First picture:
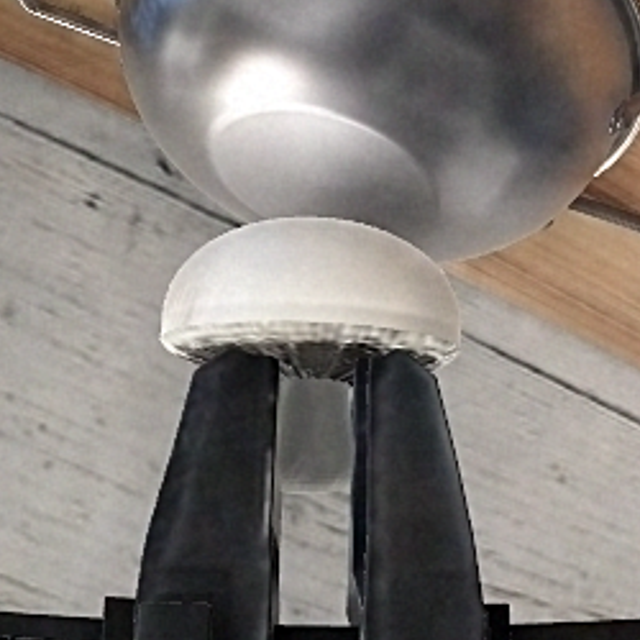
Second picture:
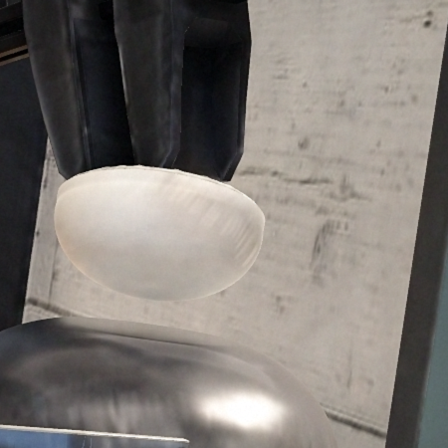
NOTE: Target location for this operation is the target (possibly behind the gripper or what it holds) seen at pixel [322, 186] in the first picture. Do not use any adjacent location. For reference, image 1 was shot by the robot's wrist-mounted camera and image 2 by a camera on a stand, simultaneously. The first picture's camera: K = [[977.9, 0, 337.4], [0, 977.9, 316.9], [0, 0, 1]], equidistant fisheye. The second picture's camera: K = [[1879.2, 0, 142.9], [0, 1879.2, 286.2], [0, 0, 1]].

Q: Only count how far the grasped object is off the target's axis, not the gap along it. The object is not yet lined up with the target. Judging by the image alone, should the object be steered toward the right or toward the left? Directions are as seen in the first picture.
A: Toward the left
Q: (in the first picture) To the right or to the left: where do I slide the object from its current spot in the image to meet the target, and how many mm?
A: To the left, 2 mm
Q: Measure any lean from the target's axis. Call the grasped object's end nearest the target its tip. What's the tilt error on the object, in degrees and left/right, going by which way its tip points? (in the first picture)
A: 15° left
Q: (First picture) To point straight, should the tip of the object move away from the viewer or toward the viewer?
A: away
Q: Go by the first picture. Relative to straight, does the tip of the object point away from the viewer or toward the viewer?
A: toward
